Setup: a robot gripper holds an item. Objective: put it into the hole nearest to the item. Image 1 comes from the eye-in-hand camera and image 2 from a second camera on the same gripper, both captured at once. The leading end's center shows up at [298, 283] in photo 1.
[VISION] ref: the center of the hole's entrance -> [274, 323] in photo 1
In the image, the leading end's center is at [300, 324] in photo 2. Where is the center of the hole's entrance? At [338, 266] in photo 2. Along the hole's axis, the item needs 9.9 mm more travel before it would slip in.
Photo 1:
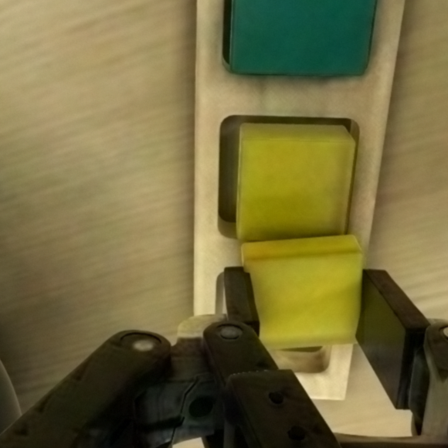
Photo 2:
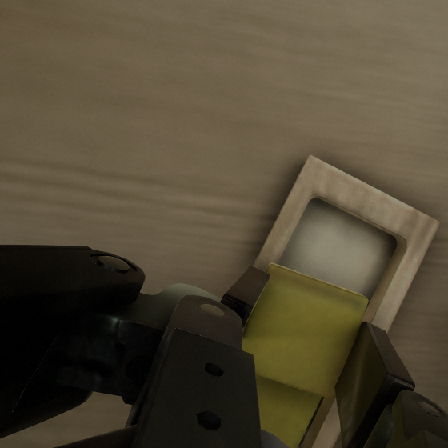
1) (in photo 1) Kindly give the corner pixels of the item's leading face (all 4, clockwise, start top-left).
[240, 241], [354, 232], [351, 321], [246, 328]
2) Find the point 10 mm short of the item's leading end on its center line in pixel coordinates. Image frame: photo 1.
[303, 303]
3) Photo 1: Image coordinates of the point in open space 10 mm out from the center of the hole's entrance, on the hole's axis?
[276, 342]
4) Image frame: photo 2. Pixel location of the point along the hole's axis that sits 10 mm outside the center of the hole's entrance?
[343, 271]
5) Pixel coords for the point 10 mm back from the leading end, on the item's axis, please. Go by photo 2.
[302, 331]
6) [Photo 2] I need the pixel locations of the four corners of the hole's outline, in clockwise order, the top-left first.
[313, 191], [410, 241], [363, 340], [262, 293]
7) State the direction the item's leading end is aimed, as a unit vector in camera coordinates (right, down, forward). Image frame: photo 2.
[-0.11, 0.06, 0.99]
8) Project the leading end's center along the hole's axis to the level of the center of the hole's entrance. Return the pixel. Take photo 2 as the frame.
[298, 316]
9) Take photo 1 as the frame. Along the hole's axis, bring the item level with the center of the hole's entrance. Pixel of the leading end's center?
[294, 266]
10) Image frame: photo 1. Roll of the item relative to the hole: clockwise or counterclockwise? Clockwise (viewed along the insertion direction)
counterclockwise
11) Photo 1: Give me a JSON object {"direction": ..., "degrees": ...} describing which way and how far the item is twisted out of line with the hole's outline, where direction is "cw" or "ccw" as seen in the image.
{"direction": "ccw", "degrees": 6}
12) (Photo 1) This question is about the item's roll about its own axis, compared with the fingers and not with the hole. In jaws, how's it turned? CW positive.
-6°
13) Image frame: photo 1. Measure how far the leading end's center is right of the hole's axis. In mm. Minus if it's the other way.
9.5
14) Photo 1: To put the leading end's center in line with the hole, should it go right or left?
left
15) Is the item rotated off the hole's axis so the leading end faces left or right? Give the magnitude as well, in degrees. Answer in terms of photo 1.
left, 2°
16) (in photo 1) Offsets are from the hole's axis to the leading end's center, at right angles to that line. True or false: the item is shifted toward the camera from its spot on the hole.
True
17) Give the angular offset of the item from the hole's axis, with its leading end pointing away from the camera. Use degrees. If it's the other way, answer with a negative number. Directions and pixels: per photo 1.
-4
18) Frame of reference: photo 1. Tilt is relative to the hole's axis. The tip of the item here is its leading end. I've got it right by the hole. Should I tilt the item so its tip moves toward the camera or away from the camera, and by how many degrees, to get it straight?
Tip away from the camera, 4°
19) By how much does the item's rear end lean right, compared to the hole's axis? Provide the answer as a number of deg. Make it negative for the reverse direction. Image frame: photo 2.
-1
